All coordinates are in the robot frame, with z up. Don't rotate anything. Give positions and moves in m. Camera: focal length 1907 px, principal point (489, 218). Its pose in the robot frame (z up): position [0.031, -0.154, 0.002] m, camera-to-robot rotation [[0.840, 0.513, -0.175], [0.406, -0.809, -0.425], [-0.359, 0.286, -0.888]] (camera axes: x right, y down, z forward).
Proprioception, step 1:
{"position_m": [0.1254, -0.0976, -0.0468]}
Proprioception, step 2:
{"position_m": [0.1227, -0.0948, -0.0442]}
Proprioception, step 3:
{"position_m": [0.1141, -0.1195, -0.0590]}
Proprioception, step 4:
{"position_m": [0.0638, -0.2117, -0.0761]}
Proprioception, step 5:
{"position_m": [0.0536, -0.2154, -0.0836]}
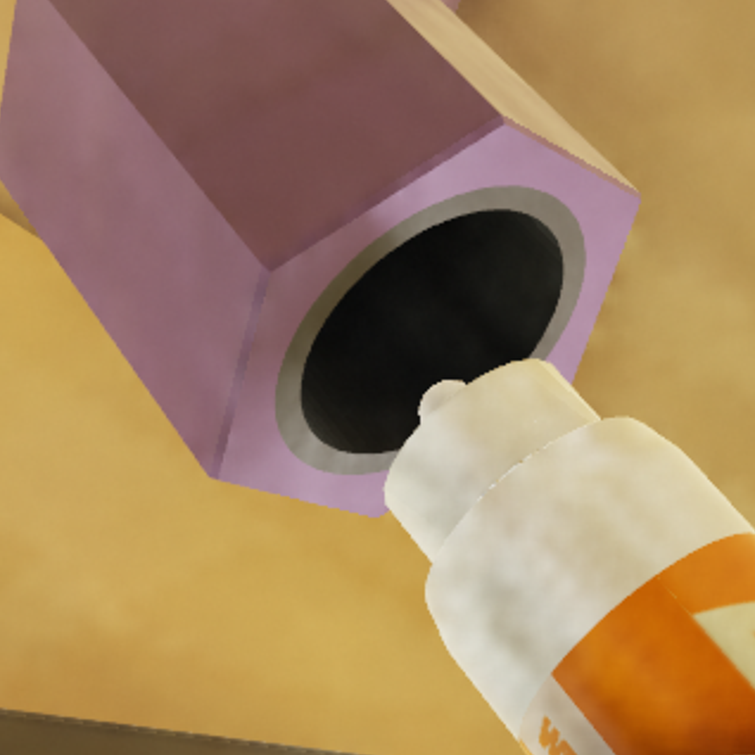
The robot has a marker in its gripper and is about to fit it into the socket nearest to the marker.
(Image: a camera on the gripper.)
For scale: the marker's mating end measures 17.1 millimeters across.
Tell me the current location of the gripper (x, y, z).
[0.0536, -0.2154, -0.0836]
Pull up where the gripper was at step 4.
[0.0638, -0.2117, -0.0761]
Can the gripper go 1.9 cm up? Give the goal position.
[0.0536, -0.2154, -0.0646]
